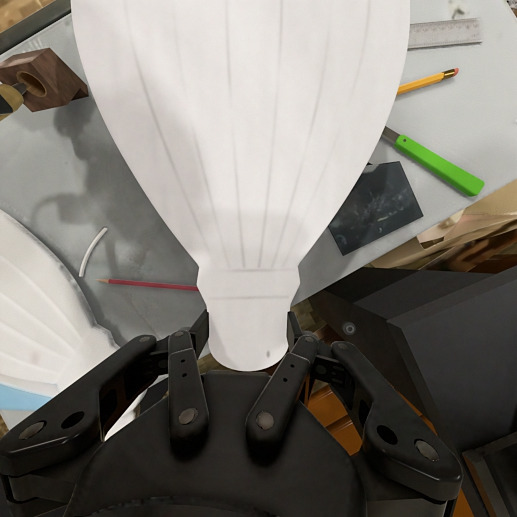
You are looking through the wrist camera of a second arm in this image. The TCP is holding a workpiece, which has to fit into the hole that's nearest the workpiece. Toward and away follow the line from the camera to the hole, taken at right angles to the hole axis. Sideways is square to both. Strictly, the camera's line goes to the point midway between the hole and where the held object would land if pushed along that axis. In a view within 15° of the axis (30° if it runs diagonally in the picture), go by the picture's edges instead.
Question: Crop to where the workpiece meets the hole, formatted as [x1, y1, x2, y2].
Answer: [0, 50, 100, 150]
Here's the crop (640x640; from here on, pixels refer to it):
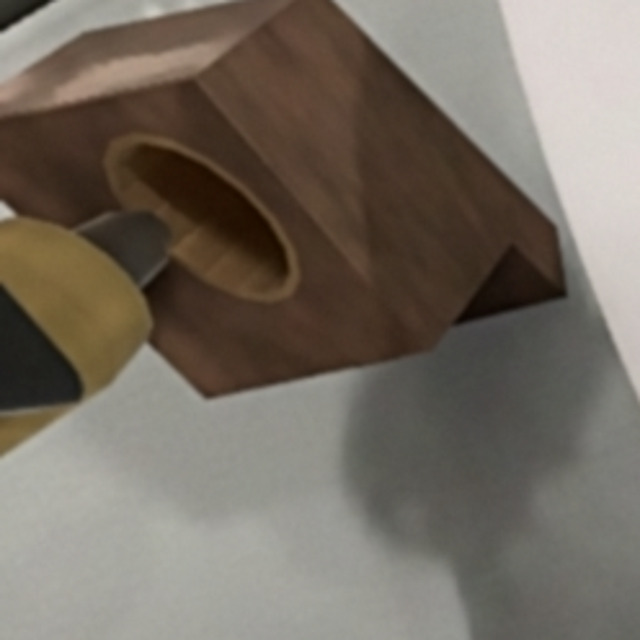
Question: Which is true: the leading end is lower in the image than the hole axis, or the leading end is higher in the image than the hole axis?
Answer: higher
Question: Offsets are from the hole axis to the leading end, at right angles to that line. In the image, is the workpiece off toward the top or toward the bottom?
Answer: Top
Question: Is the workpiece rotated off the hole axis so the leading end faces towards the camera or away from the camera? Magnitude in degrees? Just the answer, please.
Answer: 7.6° towards
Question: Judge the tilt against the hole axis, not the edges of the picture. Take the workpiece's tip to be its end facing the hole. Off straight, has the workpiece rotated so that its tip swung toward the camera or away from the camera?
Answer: Toward the camera
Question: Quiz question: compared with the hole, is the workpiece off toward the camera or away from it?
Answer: Away from it
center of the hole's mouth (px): x=205, y=221
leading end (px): x=156, y=224
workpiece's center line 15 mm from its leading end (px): x=97, y=266
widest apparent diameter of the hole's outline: 210 px
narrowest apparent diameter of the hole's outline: 90 px
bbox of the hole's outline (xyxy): [114, 142, 290, 294]
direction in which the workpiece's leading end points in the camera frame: [-0.07, -0.88, 0.47]
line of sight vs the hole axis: 33.7°
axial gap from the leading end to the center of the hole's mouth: 5.5 mm
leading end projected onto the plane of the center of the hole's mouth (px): x=171, y=211
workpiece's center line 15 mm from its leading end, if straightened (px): x=111, y=264
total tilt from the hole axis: 7.9°
